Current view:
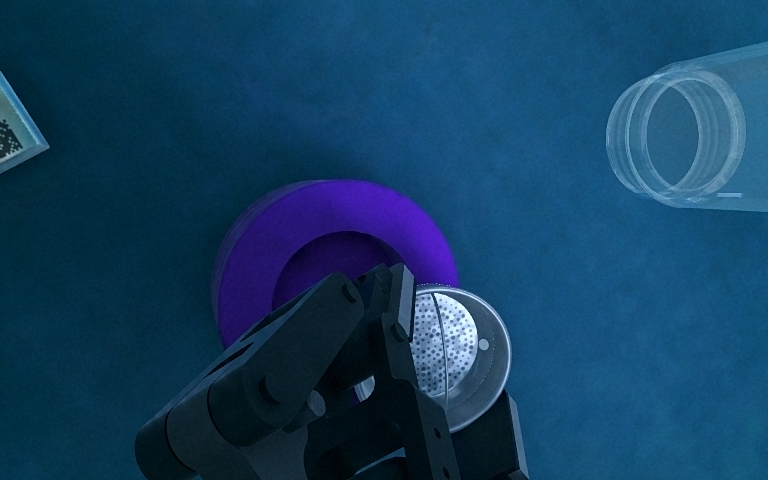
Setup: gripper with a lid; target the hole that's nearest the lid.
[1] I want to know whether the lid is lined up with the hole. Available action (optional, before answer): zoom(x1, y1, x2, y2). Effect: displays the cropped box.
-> zoom(160, 20, 620, 480)
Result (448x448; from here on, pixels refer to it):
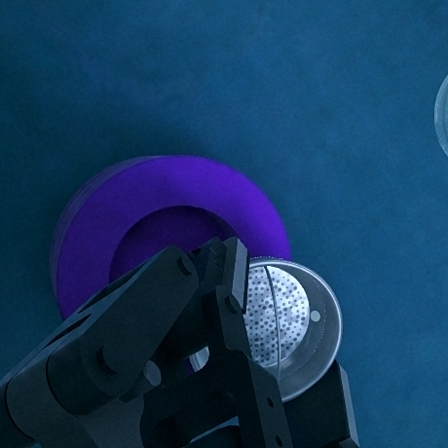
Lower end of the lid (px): (256, 317)
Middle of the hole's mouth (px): (181, 277)
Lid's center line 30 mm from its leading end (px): (278, 357)
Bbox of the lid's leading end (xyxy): [195, 258, 315, 372]
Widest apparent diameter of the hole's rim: 145 px
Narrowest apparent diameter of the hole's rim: 137 px
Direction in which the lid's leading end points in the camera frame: [-0.17, -0.24, 0.96]
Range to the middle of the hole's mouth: 23.5 cm
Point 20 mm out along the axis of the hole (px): (196, 288)
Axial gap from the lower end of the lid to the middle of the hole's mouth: 25 mm
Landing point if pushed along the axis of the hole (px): (232, 301)
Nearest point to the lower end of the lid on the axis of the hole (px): (200, 291)

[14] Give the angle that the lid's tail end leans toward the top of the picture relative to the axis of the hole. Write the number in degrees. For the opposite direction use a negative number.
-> -9

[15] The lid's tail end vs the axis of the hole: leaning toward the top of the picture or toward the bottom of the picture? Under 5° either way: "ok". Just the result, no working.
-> Down

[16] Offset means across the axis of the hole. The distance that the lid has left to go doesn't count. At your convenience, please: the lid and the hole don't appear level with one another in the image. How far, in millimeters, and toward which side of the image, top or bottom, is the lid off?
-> Toward the bottom, 10 mm

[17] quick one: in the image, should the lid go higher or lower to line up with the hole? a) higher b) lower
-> a

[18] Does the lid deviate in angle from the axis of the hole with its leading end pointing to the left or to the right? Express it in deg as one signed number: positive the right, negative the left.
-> 8

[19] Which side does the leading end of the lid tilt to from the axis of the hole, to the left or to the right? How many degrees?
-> Right, 8°
